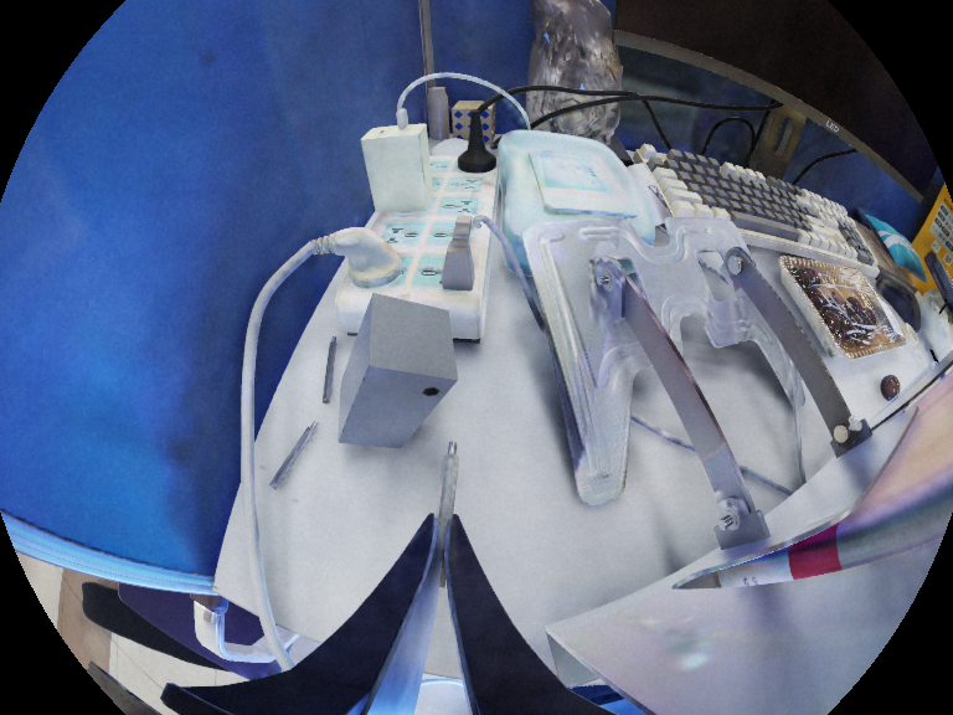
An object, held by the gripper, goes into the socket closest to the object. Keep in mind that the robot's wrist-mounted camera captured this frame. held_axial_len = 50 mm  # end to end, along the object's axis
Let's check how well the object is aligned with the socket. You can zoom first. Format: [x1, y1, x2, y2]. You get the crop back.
[340, 350, 530, 540]
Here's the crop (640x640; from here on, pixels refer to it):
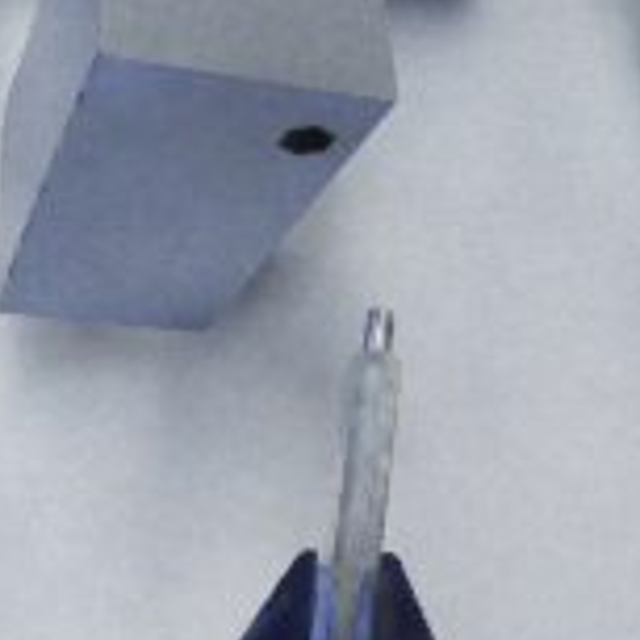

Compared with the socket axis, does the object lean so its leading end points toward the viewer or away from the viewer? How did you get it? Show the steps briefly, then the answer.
If it were straight, the object would be seen about 69° from end-on
It's seen about 62° from end-on
Its tail end leans 69 - 62 = 7° toward the viewer, so its leading end points away from the viewer
Final answer: away

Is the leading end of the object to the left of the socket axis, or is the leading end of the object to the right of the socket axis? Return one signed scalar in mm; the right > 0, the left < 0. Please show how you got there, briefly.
Leading end at (381, 313), socket at (307, 141)
Gap along the axis ≈ 24.2 mm
Pushed straight in, it lands at (356, 115)
Its miss has a component of 51.9 px to the right
Scale that way ≈ 8.69 px/mm
Offset = 51.9 / 8.69 = 6.0 mm
Final answer: 6.0

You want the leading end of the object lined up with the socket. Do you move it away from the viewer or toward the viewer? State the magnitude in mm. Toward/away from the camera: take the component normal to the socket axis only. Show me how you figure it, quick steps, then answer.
Leading end at (381, 313), socket at (307, 141)
Gap along the axis ≈ 24.2 mm
Pushed straight in, it lands at (356, 115)
Its miss has a component of 19.9 px toward the viewer
Scale that way ≈ 4.43 px/mm
Offset = 19.9 / 4.43 = 4.5 mm
Final answer: 4.5 mm away

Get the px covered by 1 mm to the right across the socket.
8.6

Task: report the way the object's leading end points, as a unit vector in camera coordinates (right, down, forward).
[0.08, -0.73, 0.68]

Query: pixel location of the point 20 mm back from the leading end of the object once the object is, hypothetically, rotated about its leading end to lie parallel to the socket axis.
(407, 500)
